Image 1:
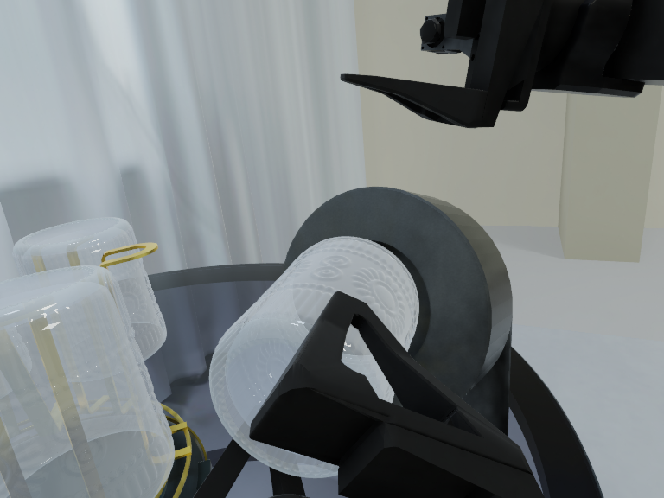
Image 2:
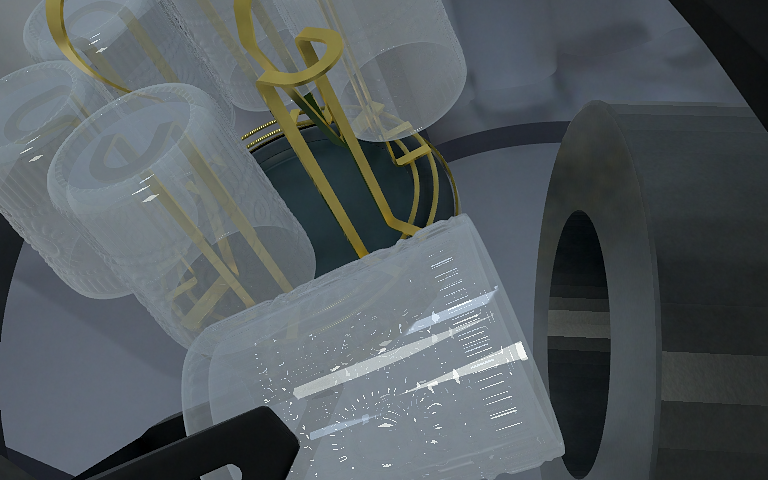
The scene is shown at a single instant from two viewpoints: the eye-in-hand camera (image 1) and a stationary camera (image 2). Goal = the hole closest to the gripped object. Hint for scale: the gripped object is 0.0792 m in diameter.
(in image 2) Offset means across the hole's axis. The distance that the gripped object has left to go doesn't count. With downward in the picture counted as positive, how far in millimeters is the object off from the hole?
-2.8 mm
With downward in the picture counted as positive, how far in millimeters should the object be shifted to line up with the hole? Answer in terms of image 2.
+2.8 mm
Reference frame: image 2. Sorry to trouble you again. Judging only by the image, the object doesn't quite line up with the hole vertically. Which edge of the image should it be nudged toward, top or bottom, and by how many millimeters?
Bottom, 2.8 mm
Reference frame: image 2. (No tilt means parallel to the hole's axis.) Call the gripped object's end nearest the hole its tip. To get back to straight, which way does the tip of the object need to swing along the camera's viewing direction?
Away from the camera
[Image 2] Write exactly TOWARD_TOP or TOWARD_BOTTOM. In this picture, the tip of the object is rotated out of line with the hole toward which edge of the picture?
TOWARD_TOP
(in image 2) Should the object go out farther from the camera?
Yes
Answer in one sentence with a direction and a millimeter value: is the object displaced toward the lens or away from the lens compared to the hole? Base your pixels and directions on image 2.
It is displaced 5.6 mm toward the lens.
